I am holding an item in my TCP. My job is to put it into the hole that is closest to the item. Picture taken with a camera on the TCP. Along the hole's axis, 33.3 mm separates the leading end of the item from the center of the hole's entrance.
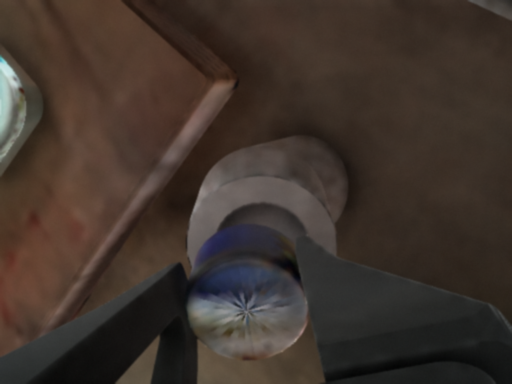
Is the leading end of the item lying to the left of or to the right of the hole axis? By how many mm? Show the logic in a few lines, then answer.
Leading end at (249, 276), hole at (261, 246)
Gap along the axis ≈ 33.3 mm
Pushed straight in, it lands at (252, 224)
Its miss has a component of 10.0 px to the left
Scale that way ≈ 3.09 px/mm
Offset = 10.0 / 3.09 = 3.2 mm
Answer: 3.2 mm left

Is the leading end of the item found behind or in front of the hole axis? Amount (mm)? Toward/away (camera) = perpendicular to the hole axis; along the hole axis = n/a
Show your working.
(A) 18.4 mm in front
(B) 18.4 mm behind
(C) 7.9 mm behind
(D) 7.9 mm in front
Leading end at (249, 276), hole at (261, 246)
Gap along the axis ≈ 33.3 mm
Pushed straight in, it lands at (252, 224)
Its miss has a component of 22.2 px toward the viewer
Scale that way ≈ 2.8 px/mm
Offset = 22.2 / 2.8 = 7.9 mm
Answer: D

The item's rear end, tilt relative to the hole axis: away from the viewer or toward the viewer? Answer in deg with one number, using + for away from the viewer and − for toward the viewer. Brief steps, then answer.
If it were straight, the item would be seen about 30° from end-on
It's seen about 30° from end-on
Its rear end leans 30 - 30 = 0°
Answer: 0
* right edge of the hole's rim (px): (309, 248)
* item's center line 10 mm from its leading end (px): (247, 296)
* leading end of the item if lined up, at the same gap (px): (260, 302)
